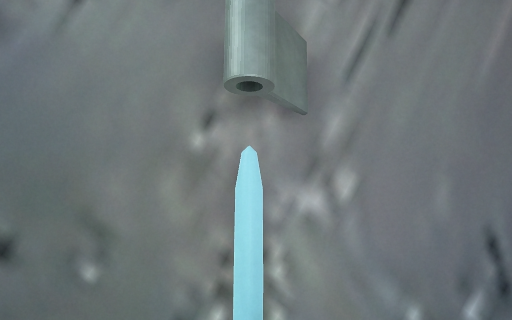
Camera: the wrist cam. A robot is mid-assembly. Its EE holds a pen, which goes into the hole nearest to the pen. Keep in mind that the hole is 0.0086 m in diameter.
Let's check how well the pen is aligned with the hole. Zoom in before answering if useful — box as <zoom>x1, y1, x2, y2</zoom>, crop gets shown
<zoom>130, 30, 340, 240</zoom>
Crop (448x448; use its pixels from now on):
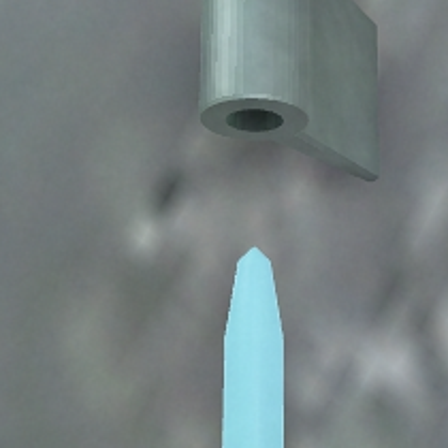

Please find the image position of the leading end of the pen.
(254, 245)

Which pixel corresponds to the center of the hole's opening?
(254, 120)

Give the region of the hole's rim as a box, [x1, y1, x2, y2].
[225, 109, 283, 131]

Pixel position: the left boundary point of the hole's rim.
(225, 120)

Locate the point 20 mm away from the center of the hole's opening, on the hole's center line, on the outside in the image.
(252, 252)

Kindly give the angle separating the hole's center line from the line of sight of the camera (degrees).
68°

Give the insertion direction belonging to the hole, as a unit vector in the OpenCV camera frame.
[0.01, -0.99, 0.16]

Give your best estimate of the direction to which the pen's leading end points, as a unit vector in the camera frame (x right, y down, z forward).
[0.01, -1.00, 0.07]

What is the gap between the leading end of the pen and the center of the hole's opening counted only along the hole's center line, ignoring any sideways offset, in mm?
19.8 mm

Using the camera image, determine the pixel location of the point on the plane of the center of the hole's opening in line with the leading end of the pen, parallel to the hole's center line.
(256, 111)

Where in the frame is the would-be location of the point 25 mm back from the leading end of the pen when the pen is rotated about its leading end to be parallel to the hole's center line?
(251, 428)

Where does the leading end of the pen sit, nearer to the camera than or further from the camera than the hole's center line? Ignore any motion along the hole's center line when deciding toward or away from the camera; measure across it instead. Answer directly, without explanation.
nearer

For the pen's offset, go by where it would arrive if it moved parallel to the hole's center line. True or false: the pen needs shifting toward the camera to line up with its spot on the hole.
False
